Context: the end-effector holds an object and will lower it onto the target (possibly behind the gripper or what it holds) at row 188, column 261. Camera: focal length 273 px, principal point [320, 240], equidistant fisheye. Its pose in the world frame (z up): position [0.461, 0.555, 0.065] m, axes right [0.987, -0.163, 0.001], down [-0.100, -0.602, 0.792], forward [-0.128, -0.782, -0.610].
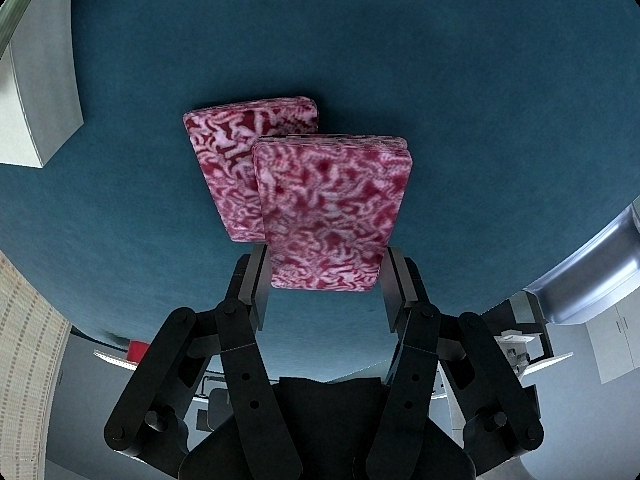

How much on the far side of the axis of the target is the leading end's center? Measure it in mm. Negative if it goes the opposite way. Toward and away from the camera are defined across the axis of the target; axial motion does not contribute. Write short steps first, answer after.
Leading end at [328, 224], target at [261, 188]
Gap along the axis ≈ 19.4 mm
Pushed straight on, it lands at [327, 195]
Its miss has a component of 1.3 px away from the camera
Scale that way ≈ 1.47 px/mm
Offset = 1.3 / 1.47 = 0.9 mm
So: 0.9
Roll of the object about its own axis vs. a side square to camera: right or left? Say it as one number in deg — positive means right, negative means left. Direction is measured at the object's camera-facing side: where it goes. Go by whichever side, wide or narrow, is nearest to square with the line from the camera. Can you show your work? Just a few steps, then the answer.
Across its leading end, its midline runs from [266, 224] to [390, 224]
Square to the camera, that would run from [266, 225] to [390, 223]
So it's rolled about 2° right
So: 2
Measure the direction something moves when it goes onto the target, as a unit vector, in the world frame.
[0.00, 0.00, -1.00]
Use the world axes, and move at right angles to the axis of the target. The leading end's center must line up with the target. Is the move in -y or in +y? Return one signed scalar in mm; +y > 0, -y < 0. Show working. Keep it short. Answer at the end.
Move right ≈ -33.3 mm, along [0.96, -0.29, 0.00]
Move away from the camera ≈ -0.9 mm, along [-0.29, -0.96, 0.00]
y: -33.3 × -0.29 + -0.9 × -0.96 = 10.5 mm
So: 10.5
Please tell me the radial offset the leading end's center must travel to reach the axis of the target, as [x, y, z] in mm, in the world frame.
[-31.6, 10.6, 0.0]
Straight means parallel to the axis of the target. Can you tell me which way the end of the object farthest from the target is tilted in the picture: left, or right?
Left
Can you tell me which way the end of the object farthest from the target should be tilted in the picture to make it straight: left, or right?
Right
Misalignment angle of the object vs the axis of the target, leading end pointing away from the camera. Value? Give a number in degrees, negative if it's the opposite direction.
6
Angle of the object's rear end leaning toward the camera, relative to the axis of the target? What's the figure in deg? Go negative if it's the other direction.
6
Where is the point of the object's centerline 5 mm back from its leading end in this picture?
[328, 231]
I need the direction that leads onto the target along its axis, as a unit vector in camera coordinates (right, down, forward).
[0.00, -0.79, 0.61]
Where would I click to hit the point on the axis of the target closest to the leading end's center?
[255, 216]
